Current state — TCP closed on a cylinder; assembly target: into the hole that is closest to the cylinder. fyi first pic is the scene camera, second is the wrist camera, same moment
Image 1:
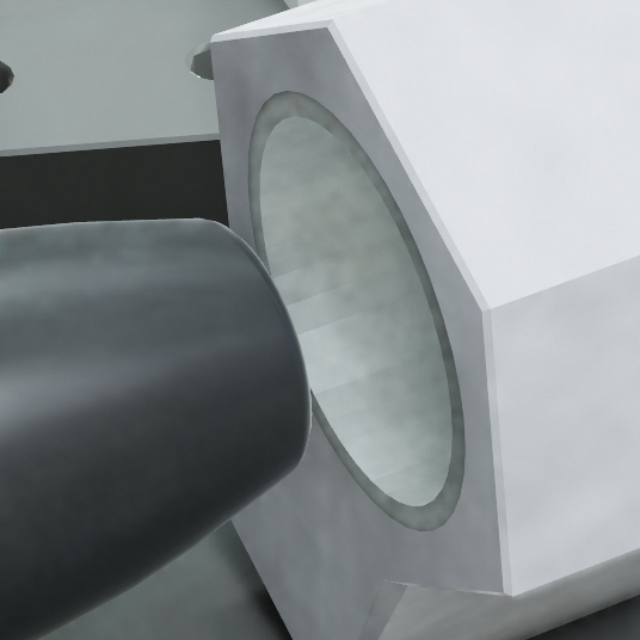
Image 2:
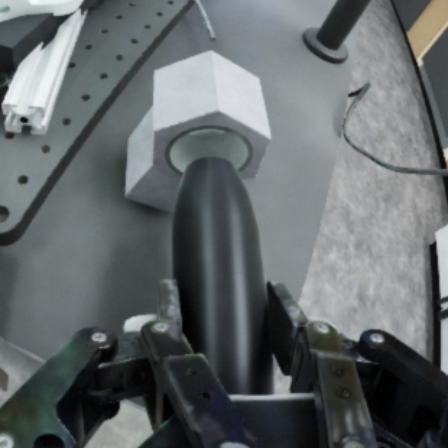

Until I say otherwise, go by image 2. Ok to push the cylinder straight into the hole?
Yes. It's lined up and straight, so guide it straight in.
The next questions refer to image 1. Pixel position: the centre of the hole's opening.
(353, 312)
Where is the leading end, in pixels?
(256, 342)
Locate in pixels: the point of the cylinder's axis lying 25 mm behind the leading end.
(14, 428)
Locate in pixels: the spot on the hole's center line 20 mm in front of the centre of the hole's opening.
(162, 380)
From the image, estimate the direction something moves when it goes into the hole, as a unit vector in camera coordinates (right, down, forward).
[0.86, -0.31, 0.41]
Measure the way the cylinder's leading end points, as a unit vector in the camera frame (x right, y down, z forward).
[0.85, -0.31, 0.43]
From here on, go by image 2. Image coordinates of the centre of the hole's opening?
(209, 155)
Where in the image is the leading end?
(209, 170)
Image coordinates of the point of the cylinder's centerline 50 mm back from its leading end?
(217, 264)
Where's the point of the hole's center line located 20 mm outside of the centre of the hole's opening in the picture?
(211, 187)
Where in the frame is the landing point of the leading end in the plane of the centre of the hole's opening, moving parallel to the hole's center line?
(208, 154)
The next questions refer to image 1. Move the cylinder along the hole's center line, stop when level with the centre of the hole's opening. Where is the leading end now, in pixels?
(352, 308)
